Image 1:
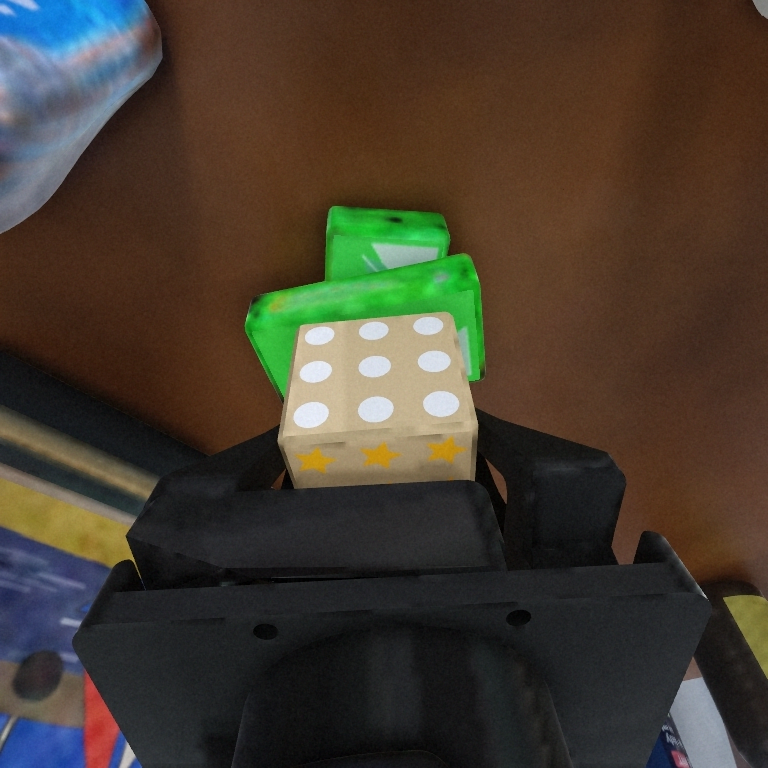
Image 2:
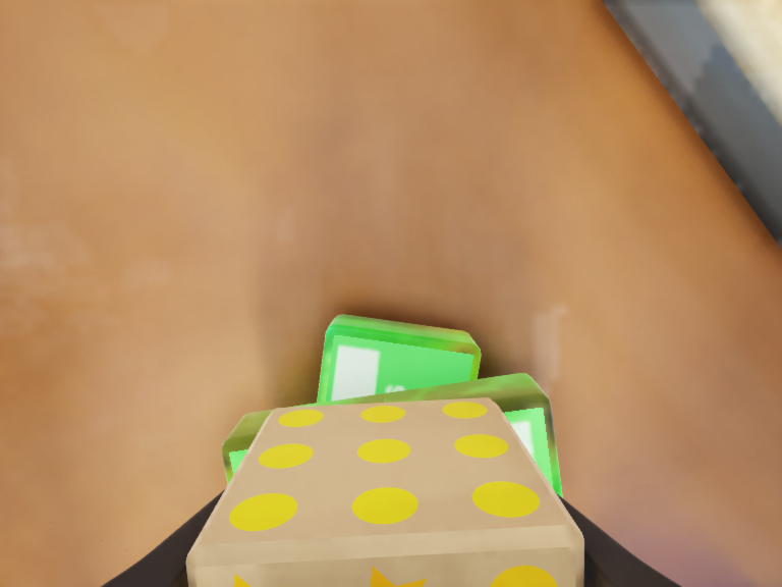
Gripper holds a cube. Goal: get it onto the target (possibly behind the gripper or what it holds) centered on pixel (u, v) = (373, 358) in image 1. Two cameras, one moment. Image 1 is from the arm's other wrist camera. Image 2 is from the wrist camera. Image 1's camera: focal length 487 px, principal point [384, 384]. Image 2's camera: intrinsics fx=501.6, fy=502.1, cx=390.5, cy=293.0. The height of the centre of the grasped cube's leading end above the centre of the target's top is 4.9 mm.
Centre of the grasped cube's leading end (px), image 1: [380, 373]
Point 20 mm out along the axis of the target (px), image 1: [374, 395]
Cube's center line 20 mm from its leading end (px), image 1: [382, 411]
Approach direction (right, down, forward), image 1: [-0.05, -0.68, 0.73]
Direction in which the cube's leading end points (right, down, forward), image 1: [-0.03, -0.68, 0.73]
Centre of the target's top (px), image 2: [397, 507]
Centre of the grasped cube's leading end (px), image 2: [387, 505]
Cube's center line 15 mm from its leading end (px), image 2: [388, 544]
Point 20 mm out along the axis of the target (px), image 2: [399, 560]
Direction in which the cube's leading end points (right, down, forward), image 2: [-0.02, -0.14, 0.99]
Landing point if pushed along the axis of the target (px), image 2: [387, 495]
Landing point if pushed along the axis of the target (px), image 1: [380, 365]

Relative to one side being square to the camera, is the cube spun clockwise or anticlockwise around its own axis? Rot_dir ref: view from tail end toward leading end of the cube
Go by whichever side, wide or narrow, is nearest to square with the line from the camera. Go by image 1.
Anticlockwise

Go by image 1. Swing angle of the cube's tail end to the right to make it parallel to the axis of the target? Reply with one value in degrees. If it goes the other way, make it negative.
+0.9

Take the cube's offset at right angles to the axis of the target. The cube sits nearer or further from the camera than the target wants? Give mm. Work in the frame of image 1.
Further, 3 mm.

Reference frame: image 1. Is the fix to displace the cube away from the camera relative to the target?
No

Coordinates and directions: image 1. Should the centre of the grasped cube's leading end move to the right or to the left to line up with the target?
Left

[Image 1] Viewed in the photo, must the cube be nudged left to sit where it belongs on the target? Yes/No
Yes

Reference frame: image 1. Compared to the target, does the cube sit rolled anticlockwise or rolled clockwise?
Clockwise

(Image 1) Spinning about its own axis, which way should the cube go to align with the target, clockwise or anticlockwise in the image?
It should go anticlockwise.

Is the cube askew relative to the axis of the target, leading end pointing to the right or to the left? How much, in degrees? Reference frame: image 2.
Left, 0.9°

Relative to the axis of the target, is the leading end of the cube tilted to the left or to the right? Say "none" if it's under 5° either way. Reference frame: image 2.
none
